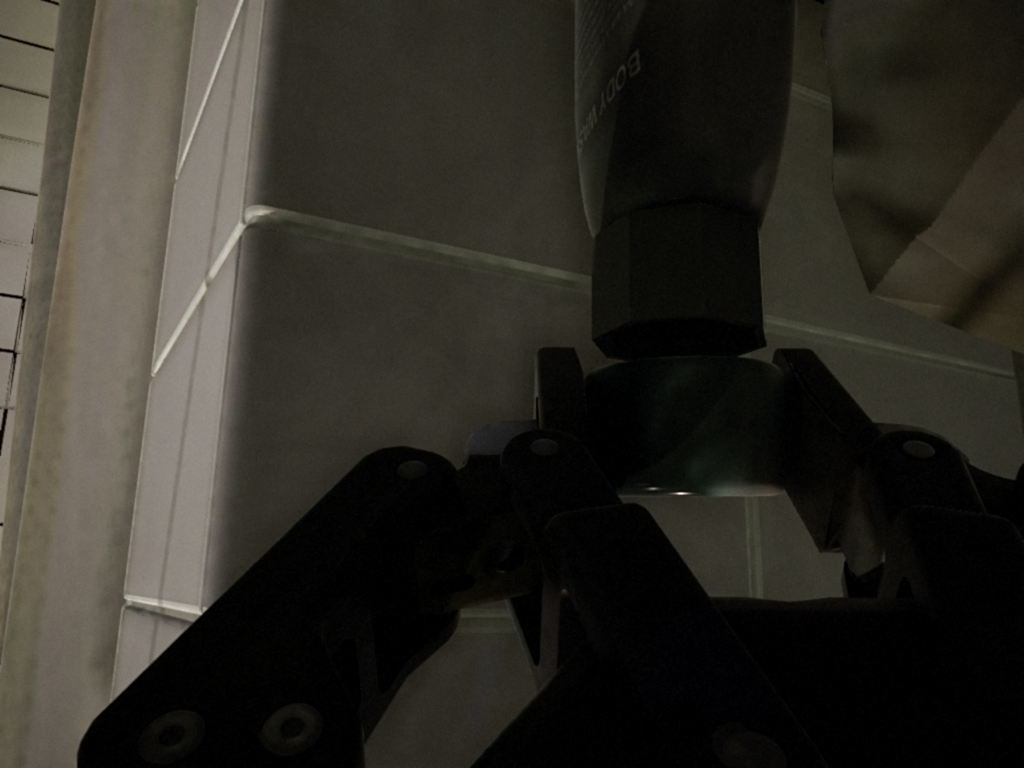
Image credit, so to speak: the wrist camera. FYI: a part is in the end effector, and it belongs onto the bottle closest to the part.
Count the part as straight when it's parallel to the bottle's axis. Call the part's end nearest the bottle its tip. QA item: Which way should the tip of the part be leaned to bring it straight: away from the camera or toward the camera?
The tip should be leaned 7° away from the camera.
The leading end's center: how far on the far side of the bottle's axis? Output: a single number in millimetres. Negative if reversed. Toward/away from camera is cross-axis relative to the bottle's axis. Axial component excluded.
5.5
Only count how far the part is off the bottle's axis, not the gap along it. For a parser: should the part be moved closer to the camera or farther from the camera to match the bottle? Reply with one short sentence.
It should be moved closer to the camera.
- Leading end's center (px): (681, 368)
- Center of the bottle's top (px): (680, 343)
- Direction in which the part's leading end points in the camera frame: [0.00, -0.99, 0.11]
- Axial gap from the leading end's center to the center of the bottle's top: 3.2 mm
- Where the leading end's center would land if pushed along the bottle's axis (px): (680, 352)
